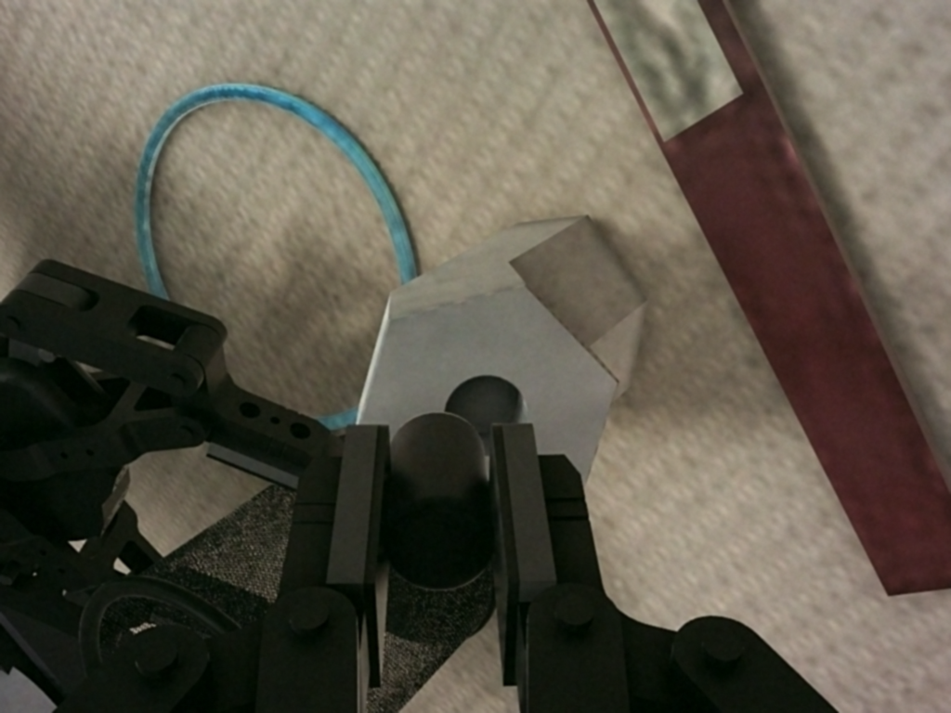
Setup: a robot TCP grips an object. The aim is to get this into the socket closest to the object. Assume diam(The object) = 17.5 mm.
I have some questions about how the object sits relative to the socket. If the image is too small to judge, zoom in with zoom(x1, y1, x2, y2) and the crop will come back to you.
zoom(230, 290, 570, 630)
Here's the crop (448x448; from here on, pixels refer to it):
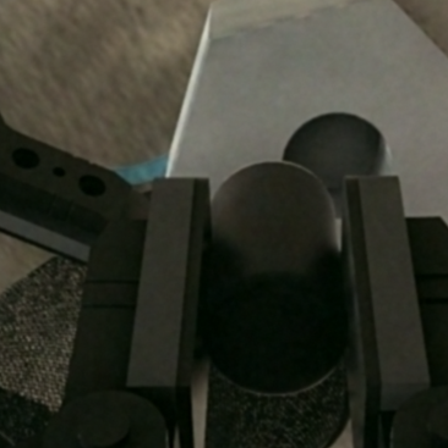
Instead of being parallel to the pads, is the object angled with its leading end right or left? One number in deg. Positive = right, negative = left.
-1
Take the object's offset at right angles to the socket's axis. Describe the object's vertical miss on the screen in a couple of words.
Too far up
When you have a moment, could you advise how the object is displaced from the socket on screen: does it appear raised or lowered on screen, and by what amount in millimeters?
Raised, 3.0 mm
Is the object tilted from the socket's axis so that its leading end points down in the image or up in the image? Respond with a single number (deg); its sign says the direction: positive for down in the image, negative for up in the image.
-13
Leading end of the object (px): (271, 211)
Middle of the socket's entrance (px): (336, 166)
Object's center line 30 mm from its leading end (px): (276, 333)
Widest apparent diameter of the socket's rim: 111 px
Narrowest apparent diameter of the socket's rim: 106 px
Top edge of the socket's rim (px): (336, 112)
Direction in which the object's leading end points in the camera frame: [-0.05, -0.41, 0.91]
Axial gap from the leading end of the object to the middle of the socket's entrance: 35.5 mm
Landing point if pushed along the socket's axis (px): (265, 149)
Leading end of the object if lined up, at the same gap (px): (355, 230)
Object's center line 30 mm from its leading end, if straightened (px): (278, 284)
